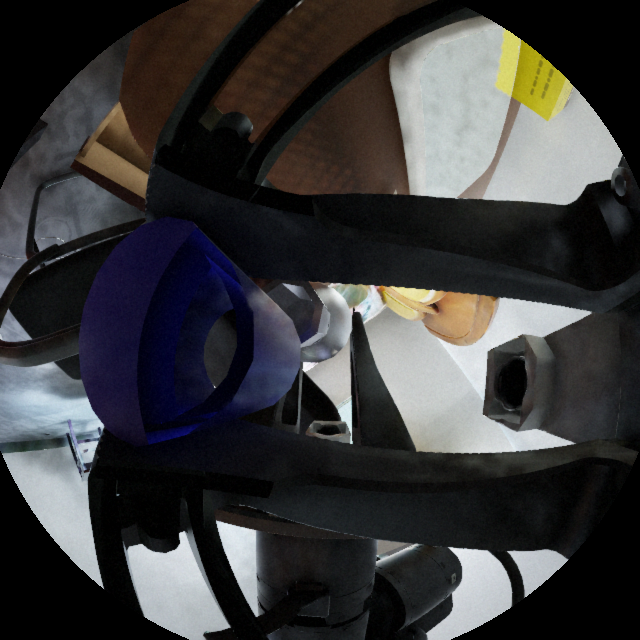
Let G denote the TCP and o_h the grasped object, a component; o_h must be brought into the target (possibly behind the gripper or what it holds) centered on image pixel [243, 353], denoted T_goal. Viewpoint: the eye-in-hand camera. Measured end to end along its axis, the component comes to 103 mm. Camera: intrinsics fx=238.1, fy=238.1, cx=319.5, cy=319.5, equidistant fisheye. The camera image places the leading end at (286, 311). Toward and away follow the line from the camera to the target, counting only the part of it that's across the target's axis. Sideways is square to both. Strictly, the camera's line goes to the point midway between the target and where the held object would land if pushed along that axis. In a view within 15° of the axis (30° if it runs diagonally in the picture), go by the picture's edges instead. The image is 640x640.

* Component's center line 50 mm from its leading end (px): (319, 324)
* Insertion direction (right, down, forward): [-0.12, -0.22, -0.97]
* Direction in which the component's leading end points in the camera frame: [-0.12, -0.07, -0.99]
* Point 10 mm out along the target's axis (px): (265, 357)
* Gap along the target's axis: 7 mm
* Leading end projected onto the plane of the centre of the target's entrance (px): (274, 300)
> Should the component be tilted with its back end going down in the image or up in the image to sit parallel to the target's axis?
Down
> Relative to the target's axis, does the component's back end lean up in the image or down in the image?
Up
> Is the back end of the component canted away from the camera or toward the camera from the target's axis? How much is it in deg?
Away, 4°
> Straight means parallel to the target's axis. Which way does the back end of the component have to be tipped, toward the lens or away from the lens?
Toward the lens
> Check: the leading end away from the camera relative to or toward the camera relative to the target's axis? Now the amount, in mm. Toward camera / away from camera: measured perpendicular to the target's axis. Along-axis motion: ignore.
0 mm
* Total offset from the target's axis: 9 mm
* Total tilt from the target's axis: 9°
